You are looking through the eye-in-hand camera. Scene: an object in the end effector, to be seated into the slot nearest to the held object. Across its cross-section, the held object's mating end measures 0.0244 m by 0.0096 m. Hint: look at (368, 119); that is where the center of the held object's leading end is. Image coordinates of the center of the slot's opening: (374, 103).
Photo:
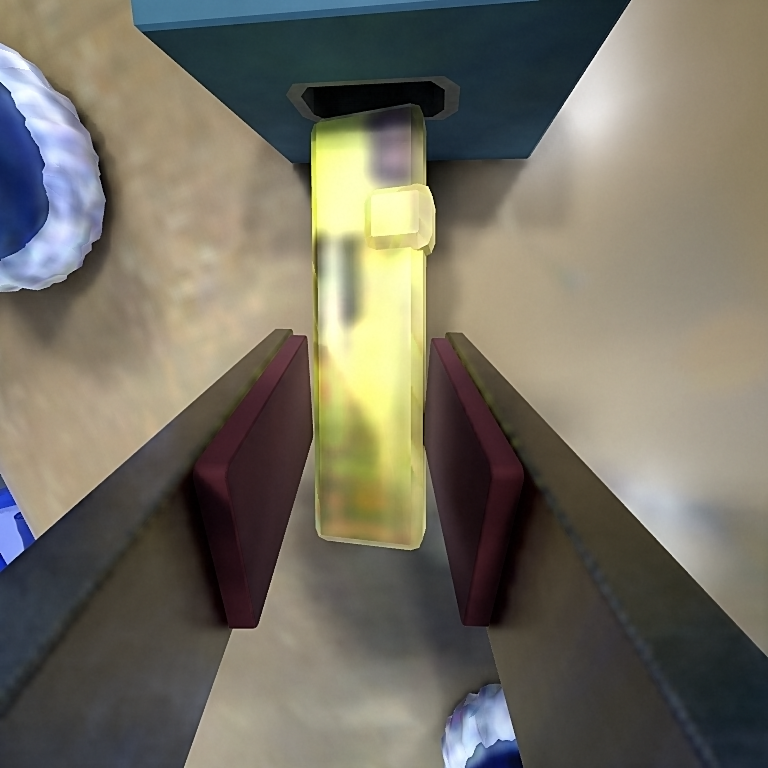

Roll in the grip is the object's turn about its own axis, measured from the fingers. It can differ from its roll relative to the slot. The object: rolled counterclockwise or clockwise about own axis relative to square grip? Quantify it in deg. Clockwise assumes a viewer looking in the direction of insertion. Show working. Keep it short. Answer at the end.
Across its leading end, its midline runs from (317, 128) to (422, 110)
Square in the fingers, that would run from (313, 119) to (422, 120)
So it's rolled about 15° counterclockwise
=> 15° counterclockwise
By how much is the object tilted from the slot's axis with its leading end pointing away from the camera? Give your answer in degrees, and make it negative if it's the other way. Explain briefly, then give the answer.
If it were straight, the object would be seen about 68° from end-on
It's seen about 56° from end-on
Its rear end leans 68 - 56 = 12° towards the camera, so its leading end points away from the camera
=> 12
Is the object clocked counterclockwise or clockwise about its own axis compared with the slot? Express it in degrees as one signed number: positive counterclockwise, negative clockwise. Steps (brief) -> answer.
Across its leading end, its midline runs from (317, 128) to (422, 110)
Matched to the slot, that would run from (316, 125) to (423, 113)
So it's rolled about 5° counterclockwise
=> 5
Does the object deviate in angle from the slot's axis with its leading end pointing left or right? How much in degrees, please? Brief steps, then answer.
Leading end at (368, 119)
50 mm back along its center line: (369, 352)
If it were straight, that would be at (364, 350)
The difference has a component of 5.3 px right
At about 4.24 px/mm, that's 5.3 / 4.24 = 1.2 mm
Its rear end leans asin(1.2 / 50) = 1° that way, so its leading end points left
=> 1° left
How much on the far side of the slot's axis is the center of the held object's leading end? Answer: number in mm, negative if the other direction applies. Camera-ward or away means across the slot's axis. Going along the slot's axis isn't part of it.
2.4
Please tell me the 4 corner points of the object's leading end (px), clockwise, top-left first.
(309, 115), (420, 95), (425, 123), (325, 140)
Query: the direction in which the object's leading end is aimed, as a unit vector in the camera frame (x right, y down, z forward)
[0.00, -1.00, -0.04]
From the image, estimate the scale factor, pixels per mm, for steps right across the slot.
4.8
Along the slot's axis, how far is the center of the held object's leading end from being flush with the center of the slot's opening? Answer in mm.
2.1 mm
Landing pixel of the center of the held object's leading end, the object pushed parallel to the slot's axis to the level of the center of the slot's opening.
(368, 108)
